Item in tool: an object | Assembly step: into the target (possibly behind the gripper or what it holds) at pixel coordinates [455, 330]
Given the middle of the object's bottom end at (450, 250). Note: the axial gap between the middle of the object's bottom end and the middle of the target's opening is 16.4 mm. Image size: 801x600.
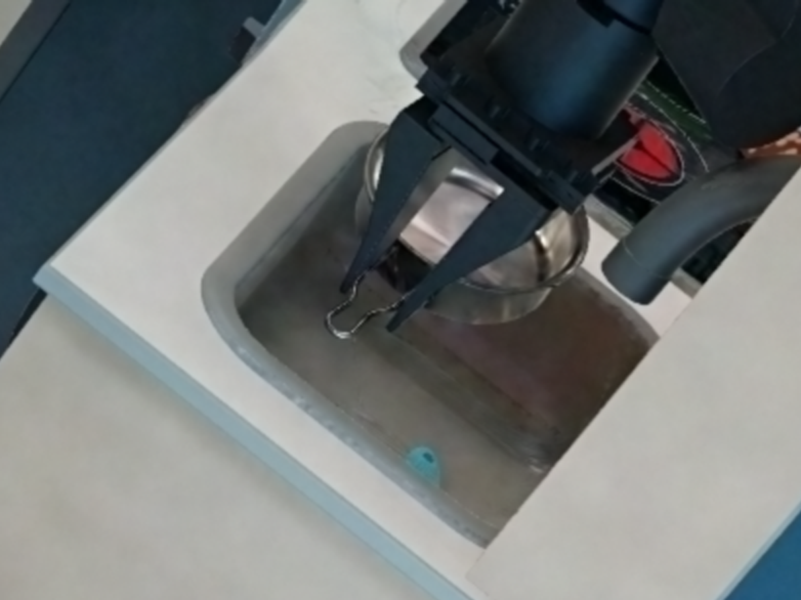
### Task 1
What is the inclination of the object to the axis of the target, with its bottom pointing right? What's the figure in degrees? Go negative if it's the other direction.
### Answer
+6

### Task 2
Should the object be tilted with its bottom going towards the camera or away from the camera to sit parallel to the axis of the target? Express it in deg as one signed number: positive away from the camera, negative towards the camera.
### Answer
-15

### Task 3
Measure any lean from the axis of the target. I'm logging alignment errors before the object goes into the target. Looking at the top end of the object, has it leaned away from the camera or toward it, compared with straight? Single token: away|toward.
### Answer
toward

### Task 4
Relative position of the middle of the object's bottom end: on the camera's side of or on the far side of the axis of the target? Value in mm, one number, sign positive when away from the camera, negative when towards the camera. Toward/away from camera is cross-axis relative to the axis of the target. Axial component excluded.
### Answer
+21.5

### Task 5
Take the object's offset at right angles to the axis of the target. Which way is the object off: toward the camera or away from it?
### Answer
Away from the camera, 21.5 mm.
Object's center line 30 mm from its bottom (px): (477, 202)
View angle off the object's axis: 49°
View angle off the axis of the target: 62°
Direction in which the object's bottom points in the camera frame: [-0.39, 0.61, 0.69]
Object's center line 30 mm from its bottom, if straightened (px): (490, 199)
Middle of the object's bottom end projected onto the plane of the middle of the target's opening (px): (428, 278)
